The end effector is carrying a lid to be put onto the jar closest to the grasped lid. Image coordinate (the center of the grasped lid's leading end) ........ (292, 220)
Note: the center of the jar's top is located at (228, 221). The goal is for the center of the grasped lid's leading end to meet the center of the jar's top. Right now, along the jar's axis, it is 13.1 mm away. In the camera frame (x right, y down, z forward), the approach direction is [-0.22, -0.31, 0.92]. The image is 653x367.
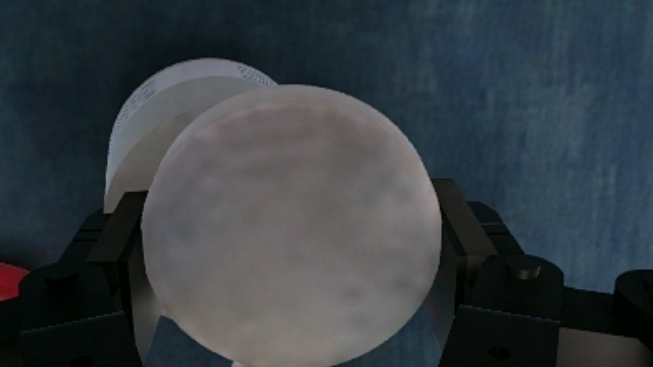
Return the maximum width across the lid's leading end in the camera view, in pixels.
283 px
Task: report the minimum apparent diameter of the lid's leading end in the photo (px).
255 px
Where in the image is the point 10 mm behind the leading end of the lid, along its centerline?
(292, 246)
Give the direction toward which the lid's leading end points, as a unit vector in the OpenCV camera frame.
[-0.03, -0.35, 0.94]
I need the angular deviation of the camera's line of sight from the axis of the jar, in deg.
25°
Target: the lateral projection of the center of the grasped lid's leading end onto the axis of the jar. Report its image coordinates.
(236, 250)
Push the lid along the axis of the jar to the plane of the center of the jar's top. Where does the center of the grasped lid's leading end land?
(280, 194)
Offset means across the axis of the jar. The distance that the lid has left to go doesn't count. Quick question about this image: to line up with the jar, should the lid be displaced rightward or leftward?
It should be displaced leftward.
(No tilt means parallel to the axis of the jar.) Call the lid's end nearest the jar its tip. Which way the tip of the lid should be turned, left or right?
It should be turned to the left.
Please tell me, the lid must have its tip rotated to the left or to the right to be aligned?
To the left.
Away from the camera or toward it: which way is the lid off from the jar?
toward
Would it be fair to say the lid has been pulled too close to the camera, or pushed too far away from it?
pulled
